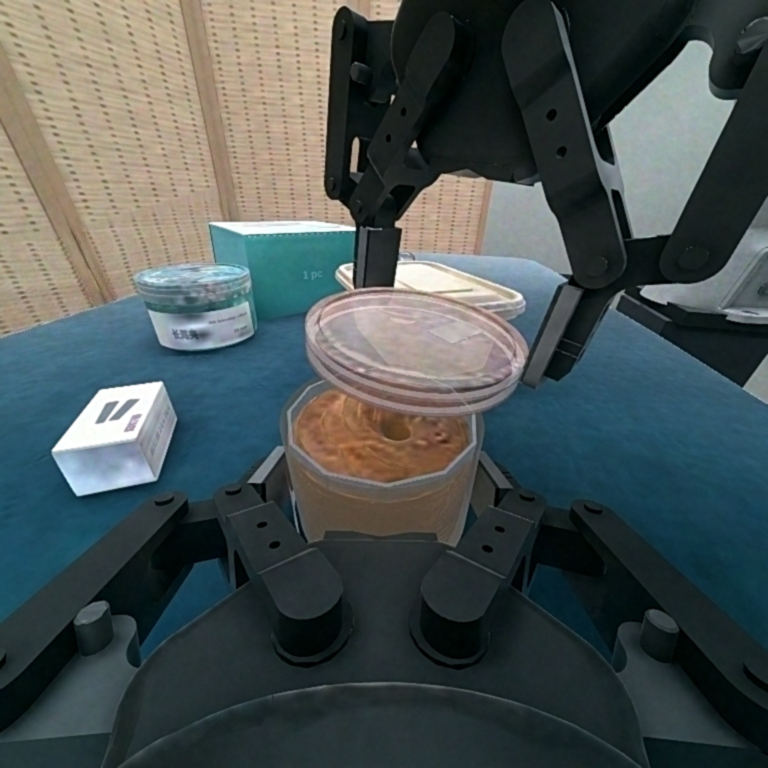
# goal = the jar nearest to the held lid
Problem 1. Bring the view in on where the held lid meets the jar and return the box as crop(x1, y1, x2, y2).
crop(150, 240, 570, 660)
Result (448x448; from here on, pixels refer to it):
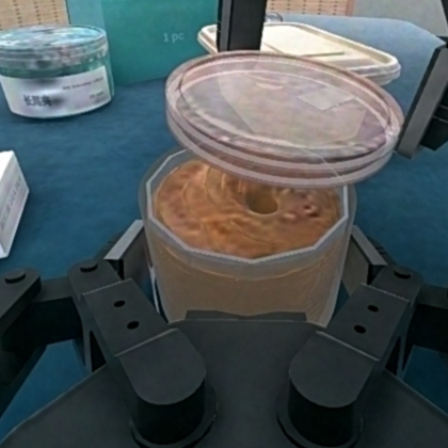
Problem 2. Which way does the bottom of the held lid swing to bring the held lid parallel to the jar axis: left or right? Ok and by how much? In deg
right, 5 degrees
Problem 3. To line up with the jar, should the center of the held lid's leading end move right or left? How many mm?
left, 11.0 mm
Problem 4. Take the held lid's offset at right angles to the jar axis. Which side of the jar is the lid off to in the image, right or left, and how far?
Right, 11.0 mm
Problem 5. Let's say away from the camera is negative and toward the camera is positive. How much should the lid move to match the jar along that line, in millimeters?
+13.4 mm
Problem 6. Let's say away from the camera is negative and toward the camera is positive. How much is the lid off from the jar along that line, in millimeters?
-13.4 mm
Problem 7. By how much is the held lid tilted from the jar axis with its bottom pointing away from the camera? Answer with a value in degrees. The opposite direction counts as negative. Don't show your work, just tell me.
+4
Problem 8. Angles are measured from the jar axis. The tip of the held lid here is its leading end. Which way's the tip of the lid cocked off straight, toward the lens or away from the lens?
Away
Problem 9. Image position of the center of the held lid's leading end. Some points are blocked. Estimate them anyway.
[279, 116]
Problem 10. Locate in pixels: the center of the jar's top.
[247, 183]
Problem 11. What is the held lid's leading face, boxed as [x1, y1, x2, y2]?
[166, 73, 392, 189]
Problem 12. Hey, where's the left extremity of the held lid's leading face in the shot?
[170, 101]
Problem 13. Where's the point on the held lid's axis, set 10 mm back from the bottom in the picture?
[284, 92]
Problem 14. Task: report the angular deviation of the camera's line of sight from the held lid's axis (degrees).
62 degrees
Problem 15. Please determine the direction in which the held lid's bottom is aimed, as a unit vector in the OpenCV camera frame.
[-0.11, 0.81, 0.57]
